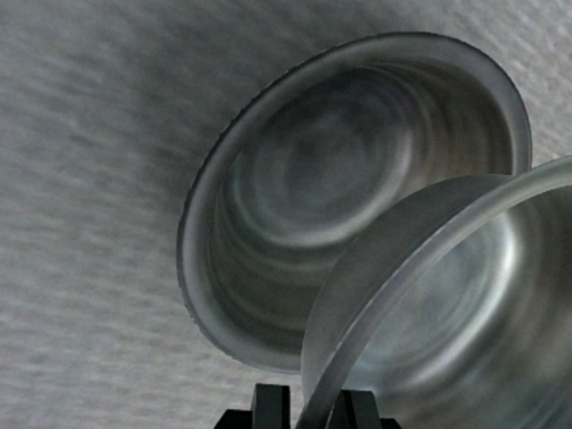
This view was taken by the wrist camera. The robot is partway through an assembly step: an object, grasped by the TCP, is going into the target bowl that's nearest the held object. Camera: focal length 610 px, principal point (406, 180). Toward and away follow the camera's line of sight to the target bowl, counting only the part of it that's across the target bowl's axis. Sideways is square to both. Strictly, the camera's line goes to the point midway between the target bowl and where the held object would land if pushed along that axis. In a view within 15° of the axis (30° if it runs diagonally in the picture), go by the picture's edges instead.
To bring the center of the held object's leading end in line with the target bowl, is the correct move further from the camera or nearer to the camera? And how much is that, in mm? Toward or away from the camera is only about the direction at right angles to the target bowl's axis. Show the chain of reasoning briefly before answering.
Leading end at (417, 291), target bowl at (378, 222)
Gap along the axis ≈ 28.7 mm
Pushed straight in, it lands at (375, 241)
Its miss has a component of 11.8 px further from the camera
Scale that way ≈ 2.05 px/mm
Offset = 11.8 / 2.05 = 5.8 mm
Answer: 5.8 mm nearer

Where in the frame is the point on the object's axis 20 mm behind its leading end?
(457, 328)

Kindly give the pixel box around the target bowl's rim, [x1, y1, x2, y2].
[203, 55, 515, 358]

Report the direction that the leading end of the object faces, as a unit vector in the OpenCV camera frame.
[-0.56, -0.42, 0.71]

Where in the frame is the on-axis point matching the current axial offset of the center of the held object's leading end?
(422, 271)

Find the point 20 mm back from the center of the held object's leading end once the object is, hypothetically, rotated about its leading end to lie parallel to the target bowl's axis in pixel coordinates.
(453, 332)
